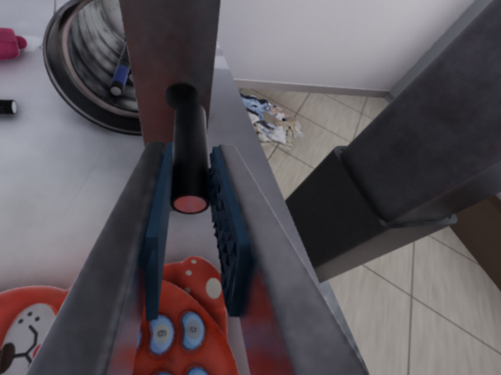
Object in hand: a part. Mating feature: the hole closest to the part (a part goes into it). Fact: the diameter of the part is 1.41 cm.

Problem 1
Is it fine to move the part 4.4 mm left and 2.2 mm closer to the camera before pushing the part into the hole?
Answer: Yes. It's already straight, so go ahead.
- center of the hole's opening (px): (181, 97)
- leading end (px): (190, 111)
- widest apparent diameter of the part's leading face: 29 px
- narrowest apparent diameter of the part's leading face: 23 px
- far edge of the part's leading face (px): (189, 122)
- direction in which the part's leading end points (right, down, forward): [0.00, -0.76, 0.65]
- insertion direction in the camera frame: [0.02, -0.78, 0.63]
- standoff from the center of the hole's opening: 7.4 mm
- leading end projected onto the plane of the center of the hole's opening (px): (190, 101)
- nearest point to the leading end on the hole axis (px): (181, 107)
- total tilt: 2 degrees
